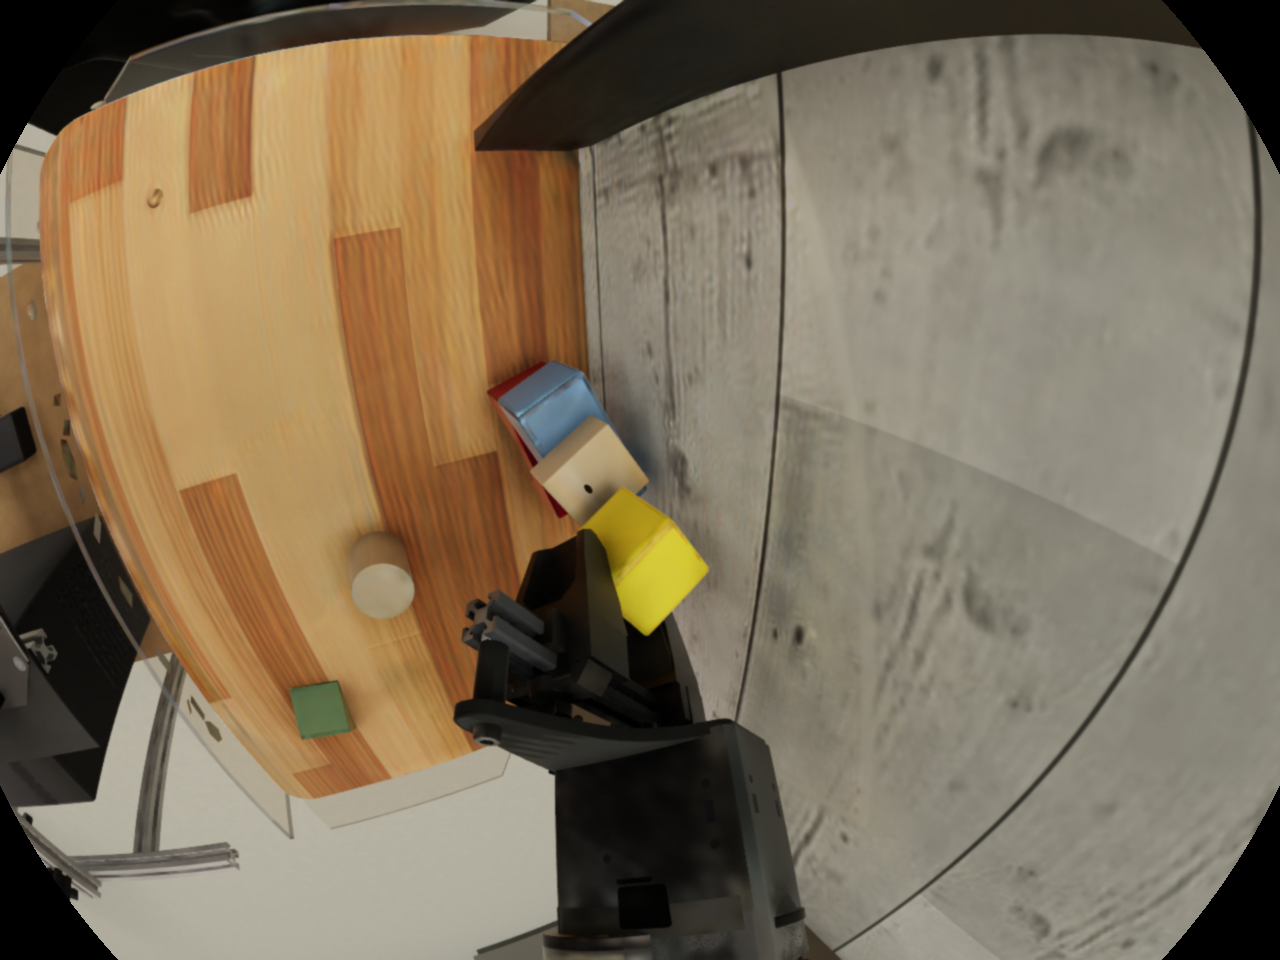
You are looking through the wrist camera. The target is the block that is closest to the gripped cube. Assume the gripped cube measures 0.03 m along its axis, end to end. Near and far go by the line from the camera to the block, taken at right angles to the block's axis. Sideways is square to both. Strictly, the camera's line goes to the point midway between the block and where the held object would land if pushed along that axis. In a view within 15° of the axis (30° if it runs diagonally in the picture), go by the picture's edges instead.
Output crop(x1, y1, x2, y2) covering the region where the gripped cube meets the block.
crop(440, 370, 760, 690)
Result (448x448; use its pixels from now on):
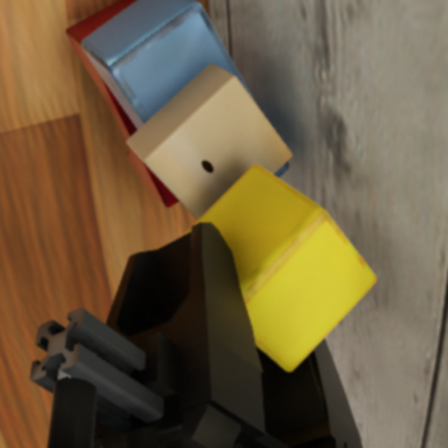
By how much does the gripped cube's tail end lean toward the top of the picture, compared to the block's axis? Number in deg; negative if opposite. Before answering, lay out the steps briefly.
Leading end at [240, 239]
20 mm back along its center line: [284, 278]
If it were straight, that would be at [283, 280]
The difference has a component of 2.4 px toward the top of the picture
At about 4.55 px/mm, that's 2.4 / 4.55 = 0.5 mm
Its tail end leans asin(0.5 / 20) = 1° that way, so its leading end points toward the bottom of the picture
So: 1
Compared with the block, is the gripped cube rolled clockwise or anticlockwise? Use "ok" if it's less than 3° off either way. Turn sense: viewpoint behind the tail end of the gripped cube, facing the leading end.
ok
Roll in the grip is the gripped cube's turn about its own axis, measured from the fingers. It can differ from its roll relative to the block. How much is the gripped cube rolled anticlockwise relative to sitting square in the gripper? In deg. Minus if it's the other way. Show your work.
Across its leading end, its midline runs from [197, 282] to [283, 196]
Square in the fingers, that would run from [198, 283] to [282, 195]
So it's rolled about 1° clockwise
So: -1
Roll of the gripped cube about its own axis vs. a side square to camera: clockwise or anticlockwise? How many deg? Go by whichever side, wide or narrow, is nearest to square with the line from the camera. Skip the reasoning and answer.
4° clockwise
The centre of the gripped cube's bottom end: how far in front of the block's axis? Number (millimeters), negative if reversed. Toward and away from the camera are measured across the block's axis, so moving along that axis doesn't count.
-12.1
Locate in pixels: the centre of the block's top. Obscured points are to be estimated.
[223, 158]
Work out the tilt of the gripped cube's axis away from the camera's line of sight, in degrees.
40
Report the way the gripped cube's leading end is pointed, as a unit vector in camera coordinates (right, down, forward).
[-0.53, -0.33, 0.78]
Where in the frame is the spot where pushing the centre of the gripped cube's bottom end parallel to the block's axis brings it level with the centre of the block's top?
[221, 220]
